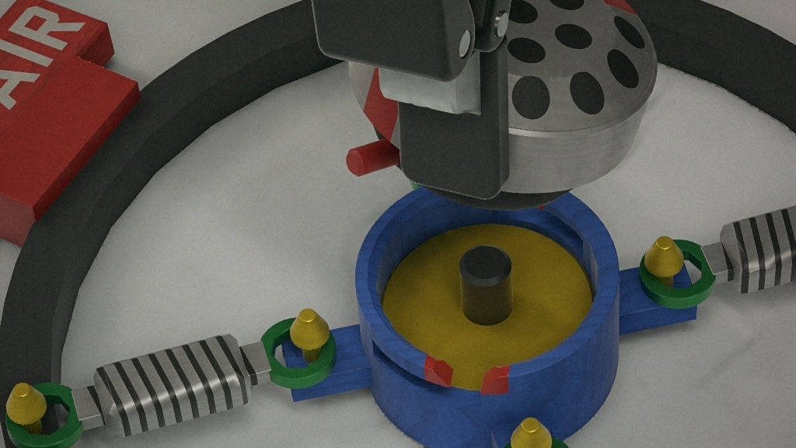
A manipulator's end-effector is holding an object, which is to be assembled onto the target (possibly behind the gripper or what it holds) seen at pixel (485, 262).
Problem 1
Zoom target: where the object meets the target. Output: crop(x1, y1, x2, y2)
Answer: crop(300, 0, 670, 370)
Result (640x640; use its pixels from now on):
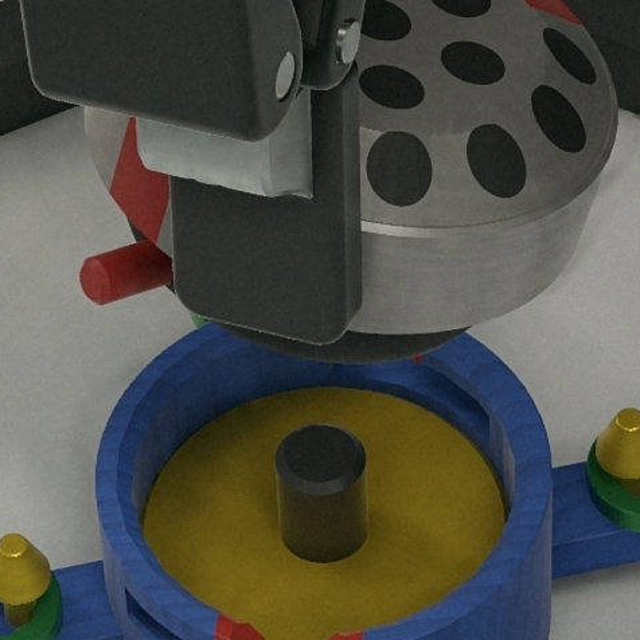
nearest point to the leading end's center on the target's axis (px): x=309, y=235
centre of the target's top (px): x=320, y=453
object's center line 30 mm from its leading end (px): x=368, y=51
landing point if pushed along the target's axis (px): x=321, y=453
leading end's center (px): x=310, y=235
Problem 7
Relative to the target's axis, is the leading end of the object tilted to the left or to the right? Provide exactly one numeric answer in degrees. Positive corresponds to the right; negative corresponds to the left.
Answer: -15.7
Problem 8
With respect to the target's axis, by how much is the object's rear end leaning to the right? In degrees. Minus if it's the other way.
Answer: +15.7
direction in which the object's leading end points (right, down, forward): [-0.21, 0.72, 0.67]
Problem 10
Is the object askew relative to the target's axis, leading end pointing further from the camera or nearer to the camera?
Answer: nearer
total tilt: 17.4°
